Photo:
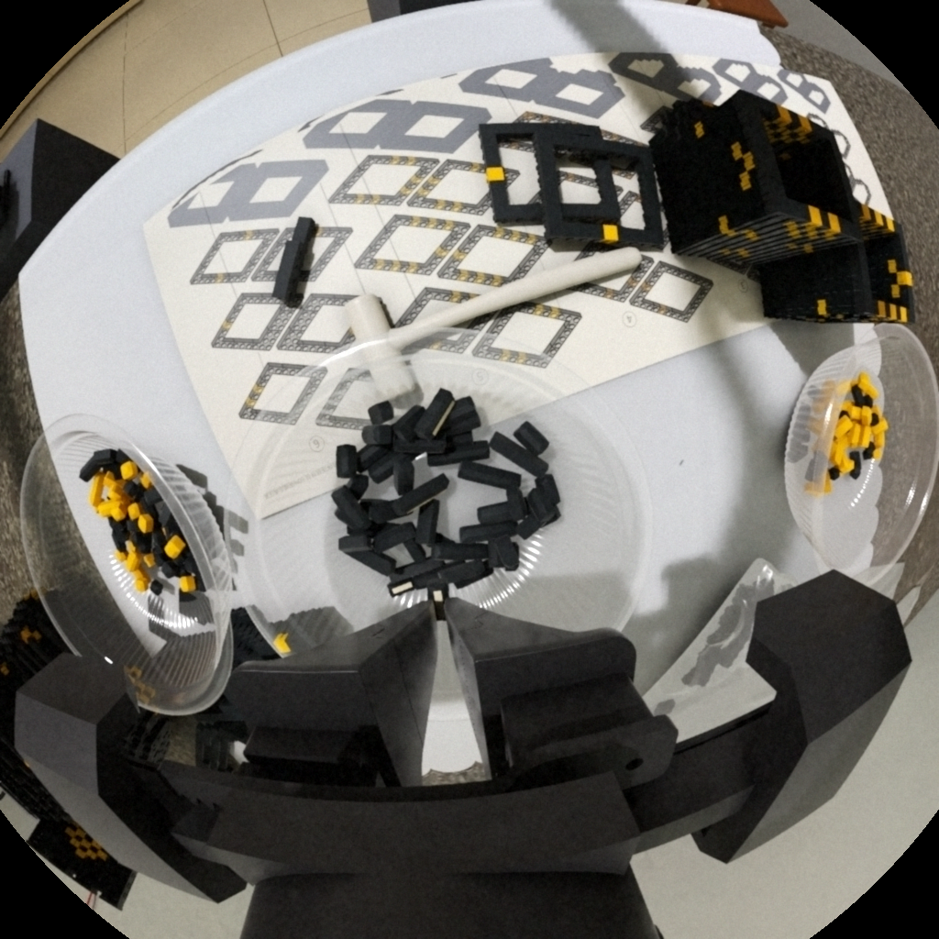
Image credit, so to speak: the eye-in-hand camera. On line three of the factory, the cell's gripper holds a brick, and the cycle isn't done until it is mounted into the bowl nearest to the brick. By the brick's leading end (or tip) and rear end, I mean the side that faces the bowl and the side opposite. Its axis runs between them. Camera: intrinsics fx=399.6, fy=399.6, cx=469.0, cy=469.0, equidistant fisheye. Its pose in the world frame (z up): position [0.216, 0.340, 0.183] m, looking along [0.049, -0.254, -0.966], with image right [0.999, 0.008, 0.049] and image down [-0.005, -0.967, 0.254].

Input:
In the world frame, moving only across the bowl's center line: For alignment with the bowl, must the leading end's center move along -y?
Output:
No
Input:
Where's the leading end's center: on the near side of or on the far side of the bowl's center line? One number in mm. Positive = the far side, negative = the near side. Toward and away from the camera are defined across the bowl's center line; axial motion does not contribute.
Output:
+6.9
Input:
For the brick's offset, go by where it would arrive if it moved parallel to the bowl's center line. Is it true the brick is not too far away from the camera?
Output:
No
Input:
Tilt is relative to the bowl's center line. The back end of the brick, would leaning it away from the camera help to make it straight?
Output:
Yes
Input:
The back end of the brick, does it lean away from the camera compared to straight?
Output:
No
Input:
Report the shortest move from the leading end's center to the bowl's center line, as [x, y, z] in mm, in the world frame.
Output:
[-0.8, 7.0, 0.0]
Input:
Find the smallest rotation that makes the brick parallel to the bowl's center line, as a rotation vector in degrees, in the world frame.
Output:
[11, -1, 0]
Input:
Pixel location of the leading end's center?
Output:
[439, 597]
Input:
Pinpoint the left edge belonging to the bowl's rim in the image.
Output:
[241, 556]
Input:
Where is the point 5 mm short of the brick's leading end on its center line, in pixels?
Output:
[439, 602]
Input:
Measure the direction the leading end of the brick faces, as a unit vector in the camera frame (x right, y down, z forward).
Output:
[-0.06, -0.06, 1.00]
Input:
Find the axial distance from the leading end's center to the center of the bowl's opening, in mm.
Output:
4.5 mm
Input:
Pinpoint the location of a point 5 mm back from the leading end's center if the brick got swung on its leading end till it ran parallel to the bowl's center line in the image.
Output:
[439, 604]
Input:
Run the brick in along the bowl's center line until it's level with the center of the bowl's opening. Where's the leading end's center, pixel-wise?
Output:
[439, 590]
